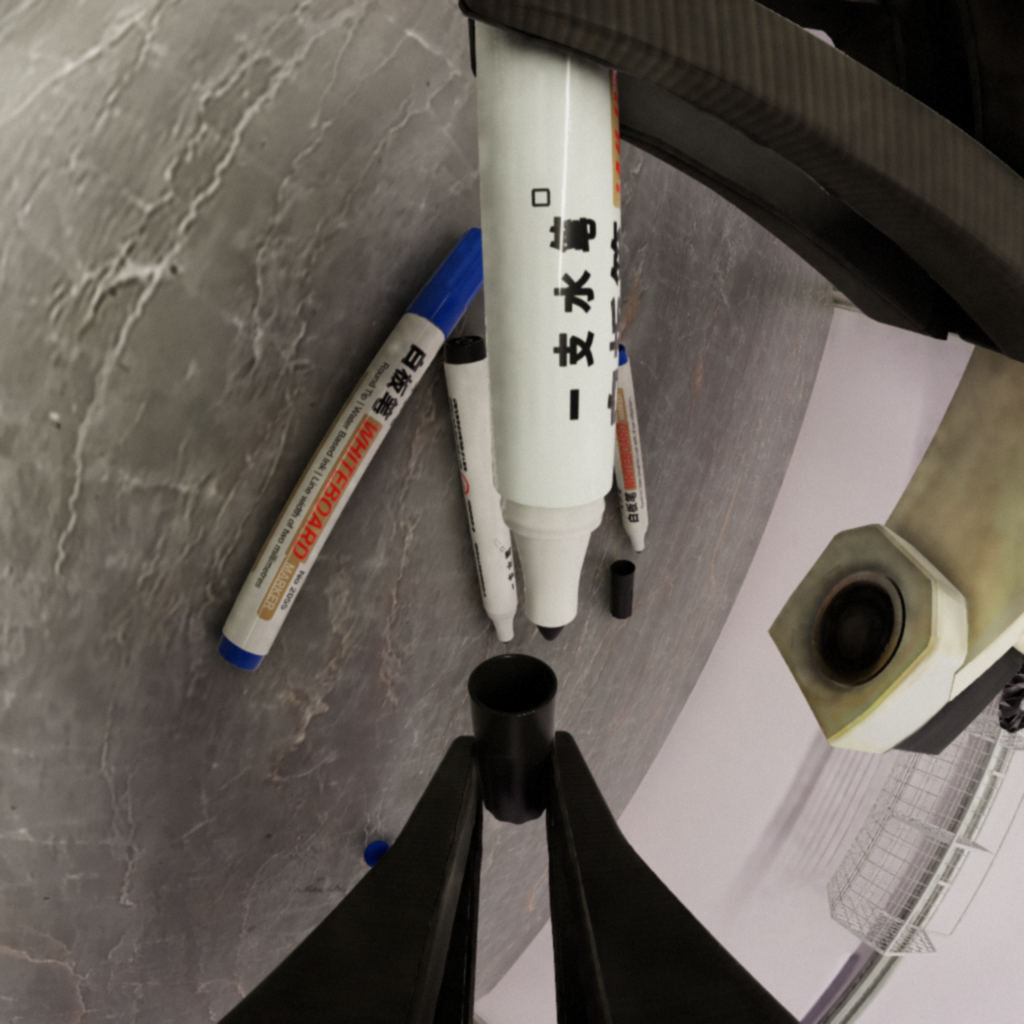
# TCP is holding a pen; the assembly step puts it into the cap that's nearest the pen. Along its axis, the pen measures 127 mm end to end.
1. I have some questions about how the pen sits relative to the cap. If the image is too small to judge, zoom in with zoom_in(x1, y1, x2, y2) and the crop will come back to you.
zoom_in(390, 410, 780, 800)
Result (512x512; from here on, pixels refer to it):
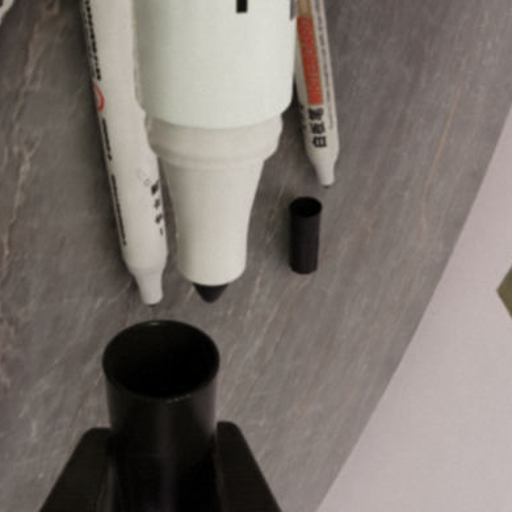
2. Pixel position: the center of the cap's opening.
[161, 357]
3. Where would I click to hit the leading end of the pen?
[210, 300]
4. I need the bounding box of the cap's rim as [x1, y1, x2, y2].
[109, 324, 212, 395]
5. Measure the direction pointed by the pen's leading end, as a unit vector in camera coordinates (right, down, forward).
[0.03, 0.89, 0.46]
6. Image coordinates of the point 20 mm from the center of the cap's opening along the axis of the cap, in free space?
[156, 218]
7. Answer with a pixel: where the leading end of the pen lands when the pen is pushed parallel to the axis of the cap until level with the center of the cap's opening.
[208, 375]
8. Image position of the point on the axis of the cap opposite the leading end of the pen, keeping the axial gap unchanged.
[158, 283]
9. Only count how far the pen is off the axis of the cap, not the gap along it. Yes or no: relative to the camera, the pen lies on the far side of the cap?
No
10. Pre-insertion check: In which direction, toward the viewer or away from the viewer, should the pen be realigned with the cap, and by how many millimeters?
Away from the viewer, 3 mm
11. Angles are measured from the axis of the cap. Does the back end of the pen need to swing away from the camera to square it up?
Yes
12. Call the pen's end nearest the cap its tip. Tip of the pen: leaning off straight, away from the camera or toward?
Away
